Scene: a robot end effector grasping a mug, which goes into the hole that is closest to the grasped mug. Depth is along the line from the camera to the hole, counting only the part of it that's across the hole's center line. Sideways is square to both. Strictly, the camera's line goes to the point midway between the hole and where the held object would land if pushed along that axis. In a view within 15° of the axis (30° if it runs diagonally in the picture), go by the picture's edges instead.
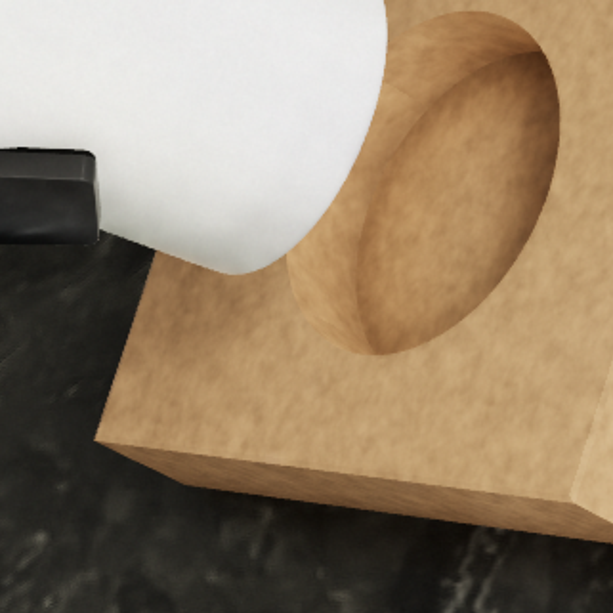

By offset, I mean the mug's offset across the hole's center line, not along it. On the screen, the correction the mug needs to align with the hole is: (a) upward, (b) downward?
(a) upward
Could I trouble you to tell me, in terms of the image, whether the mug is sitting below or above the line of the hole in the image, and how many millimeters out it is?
Below, 1 mm
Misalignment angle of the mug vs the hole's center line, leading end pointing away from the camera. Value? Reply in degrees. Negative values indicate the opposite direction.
-12
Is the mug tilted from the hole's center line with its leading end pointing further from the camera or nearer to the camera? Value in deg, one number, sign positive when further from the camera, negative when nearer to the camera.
-12
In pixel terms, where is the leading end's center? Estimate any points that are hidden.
(292, 117)
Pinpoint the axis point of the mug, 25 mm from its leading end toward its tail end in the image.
(182, 69)
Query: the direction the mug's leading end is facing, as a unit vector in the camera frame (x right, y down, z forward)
[0.80, 0.28, 0.52]
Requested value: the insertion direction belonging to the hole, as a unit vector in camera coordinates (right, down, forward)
[0.66, 0.28, 0.69]
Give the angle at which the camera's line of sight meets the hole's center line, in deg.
50
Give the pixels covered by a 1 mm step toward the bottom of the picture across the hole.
5.2
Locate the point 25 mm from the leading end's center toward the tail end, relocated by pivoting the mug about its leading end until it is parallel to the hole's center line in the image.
(200, 66)
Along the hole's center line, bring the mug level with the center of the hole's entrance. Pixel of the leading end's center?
(419, 188)
